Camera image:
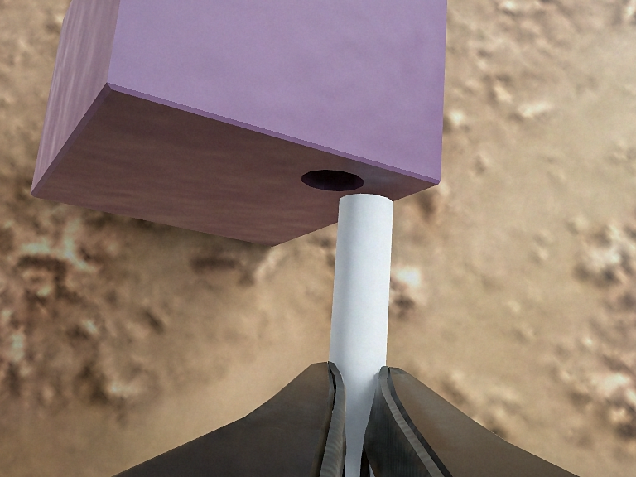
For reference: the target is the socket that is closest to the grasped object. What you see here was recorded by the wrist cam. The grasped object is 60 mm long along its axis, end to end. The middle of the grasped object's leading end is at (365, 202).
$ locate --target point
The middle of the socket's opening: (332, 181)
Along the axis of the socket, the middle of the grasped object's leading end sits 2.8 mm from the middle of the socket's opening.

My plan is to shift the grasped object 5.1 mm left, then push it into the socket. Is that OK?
Yes. It's already straight, so go ahead.
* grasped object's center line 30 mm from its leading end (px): (354, 414)
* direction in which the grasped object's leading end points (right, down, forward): [0.07, -0.97, 0.25]
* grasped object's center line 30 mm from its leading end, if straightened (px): (352, 414)
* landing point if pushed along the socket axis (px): (367, 184)
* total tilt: 0 degrees
